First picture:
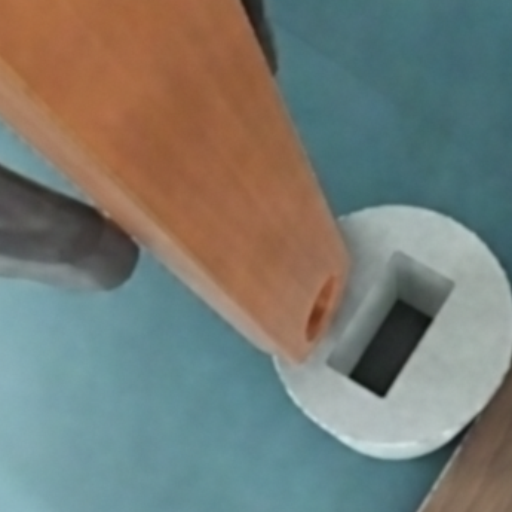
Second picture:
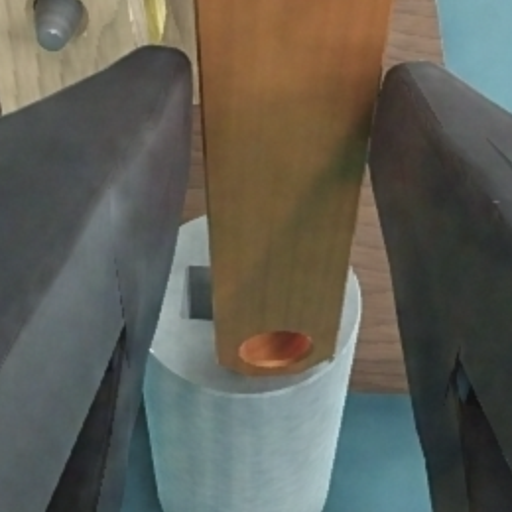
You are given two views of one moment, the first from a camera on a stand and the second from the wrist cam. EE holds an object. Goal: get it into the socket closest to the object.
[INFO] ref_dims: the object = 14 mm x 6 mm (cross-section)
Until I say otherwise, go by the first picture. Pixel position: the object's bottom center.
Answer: (309, 311)
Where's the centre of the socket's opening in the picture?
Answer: (389, 324)
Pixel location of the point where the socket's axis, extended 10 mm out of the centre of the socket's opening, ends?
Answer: (388, 308)
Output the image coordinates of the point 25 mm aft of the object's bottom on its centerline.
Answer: (266, 251)
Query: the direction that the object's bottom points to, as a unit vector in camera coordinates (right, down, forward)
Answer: [0.25, 0.13, 0.96]
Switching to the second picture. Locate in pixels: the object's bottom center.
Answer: (273, 354)
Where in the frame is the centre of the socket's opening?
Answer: (246, 294)
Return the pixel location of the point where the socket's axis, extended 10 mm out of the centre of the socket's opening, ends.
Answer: (247, 246)
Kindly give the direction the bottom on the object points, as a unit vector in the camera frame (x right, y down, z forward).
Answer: [-0.03, 0.57, 0.82]
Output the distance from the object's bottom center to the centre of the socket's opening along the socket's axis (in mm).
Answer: 0.5
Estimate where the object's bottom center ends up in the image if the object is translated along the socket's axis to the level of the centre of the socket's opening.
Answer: (273, 356)
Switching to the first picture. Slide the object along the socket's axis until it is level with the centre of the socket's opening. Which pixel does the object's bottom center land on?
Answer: (309, 312)
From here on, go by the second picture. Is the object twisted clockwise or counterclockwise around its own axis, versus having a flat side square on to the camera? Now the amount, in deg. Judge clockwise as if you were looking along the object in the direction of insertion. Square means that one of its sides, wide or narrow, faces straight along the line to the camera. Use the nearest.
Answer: 7° counterclockwise
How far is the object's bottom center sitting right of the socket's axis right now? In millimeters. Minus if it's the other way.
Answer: 3.6
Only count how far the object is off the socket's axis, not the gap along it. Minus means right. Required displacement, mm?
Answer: 3.6 mm
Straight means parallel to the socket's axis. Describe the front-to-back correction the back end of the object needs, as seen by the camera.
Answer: Leaning away from the camera
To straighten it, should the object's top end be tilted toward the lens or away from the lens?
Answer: Away from the lens, 5 degrees.
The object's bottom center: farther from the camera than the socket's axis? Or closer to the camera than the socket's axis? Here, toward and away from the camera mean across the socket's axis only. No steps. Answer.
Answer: closer
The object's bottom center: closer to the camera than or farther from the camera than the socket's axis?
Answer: closer
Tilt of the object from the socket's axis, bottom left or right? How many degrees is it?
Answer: 1° right
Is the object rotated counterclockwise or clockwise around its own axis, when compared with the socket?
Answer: counterclockwise
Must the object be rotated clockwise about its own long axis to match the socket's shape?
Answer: yes
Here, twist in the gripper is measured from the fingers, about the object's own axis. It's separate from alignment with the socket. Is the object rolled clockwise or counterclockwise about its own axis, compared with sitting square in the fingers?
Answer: counterclockwise
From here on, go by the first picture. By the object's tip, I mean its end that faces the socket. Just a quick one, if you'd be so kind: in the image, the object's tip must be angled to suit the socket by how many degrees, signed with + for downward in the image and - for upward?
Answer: -3°
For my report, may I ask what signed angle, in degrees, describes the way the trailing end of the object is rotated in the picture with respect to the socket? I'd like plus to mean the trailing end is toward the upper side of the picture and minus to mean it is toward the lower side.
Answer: +3°
